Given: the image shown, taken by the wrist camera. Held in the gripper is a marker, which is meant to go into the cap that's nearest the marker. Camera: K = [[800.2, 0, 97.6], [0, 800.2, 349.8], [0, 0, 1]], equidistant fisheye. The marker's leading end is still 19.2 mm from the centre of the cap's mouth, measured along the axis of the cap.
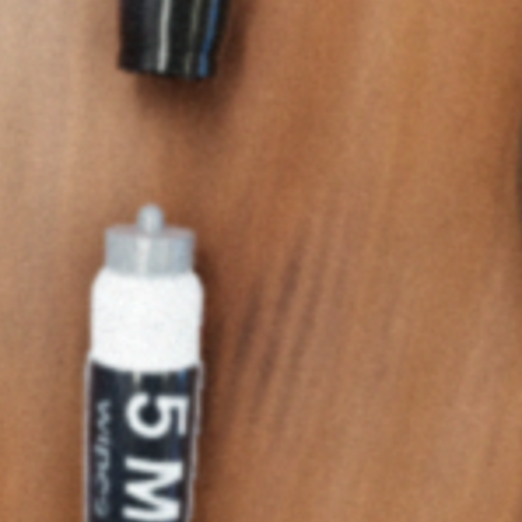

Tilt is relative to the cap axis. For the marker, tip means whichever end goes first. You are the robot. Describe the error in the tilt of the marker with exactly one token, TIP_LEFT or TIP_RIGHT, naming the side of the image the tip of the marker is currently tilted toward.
TIP_LEFT
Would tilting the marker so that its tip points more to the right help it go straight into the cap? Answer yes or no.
yes
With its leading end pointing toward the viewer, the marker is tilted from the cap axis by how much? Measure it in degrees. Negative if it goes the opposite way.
-1
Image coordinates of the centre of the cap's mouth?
[167, 75]
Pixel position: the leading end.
[151, 204]
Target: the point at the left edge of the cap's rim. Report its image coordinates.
[120, 70]
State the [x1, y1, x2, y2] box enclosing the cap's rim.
[120, 70, 213, 81]
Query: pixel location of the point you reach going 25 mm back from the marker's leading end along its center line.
[144, 367]
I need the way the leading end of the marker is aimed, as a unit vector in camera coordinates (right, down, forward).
[0.03, -0.95, -0.30]
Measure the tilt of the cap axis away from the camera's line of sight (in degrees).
88
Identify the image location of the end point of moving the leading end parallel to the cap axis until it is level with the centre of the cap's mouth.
[165, 74]
